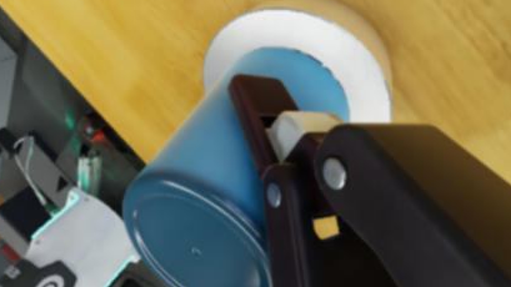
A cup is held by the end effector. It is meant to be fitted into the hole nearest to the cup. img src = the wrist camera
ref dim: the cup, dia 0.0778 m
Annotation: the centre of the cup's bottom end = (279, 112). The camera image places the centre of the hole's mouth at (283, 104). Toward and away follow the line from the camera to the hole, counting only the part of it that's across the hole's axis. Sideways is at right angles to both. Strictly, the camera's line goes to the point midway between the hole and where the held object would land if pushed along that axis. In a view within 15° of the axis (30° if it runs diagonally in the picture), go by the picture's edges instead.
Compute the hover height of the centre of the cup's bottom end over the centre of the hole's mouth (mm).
14.5

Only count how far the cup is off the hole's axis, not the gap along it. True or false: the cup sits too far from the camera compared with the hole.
False

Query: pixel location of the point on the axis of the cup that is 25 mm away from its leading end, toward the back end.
(264, 137)

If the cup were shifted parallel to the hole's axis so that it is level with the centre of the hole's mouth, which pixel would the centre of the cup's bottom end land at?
(287, 99)

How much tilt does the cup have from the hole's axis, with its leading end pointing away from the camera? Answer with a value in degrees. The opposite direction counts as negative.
6

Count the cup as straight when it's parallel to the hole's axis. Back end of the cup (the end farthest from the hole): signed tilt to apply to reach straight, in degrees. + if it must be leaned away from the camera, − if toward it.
6°
